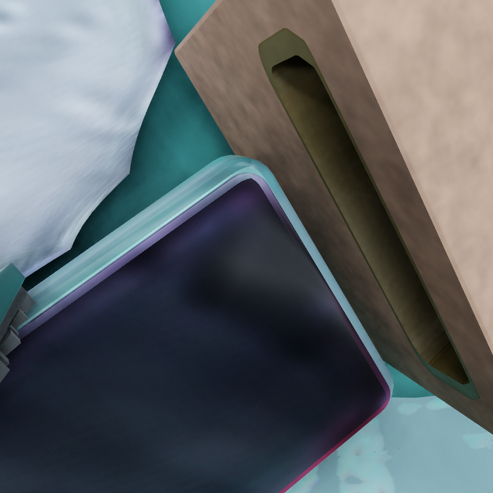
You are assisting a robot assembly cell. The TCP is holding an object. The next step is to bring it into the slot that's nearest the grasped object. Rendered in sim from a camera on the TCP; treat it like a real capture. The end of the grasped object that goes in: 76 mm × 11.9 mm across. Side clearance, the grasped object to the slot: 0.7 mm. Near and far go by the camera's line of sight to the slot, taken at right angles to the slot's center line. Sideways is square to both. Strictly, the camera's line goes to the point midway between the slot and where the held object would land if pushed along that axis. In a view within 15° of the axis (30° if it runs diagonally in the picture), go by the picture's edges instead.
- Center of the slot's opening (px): [376, 240]
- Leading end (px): [329, 278]
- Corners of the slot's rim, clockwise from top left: [265, 69], [306, 49], [475, 392], [420, 359]
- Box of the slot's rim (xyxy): [265, 49, 475, 392]
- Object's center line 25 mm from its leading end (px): [243, 344]
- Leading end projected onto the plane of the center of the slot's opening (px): [350, 259]
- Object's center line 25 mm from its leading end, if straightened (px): [246, 349]
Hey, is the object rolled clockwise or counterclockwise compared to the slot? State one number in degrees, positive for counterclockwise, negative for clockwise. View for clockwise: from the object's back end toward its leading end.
-1
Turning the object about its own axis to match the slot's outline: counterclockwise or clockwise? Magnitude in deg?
1° counterclockwise
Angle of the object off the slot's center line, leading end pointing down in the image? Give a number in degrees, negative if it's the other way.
3
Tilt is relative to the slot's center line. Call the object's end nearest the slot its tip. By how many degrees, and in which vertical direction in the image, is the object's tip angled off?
3° down
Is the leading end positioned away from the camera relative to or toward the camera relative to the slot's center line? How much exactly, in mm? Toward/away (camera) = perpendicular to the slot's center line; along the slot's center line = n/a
16 mm away
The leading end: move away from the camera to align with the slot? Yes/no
No
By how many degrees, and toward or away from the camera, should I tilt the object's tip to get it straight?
5 degrees, away from the camera.
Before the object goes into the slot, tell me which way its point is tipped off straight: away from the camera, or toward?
Toward
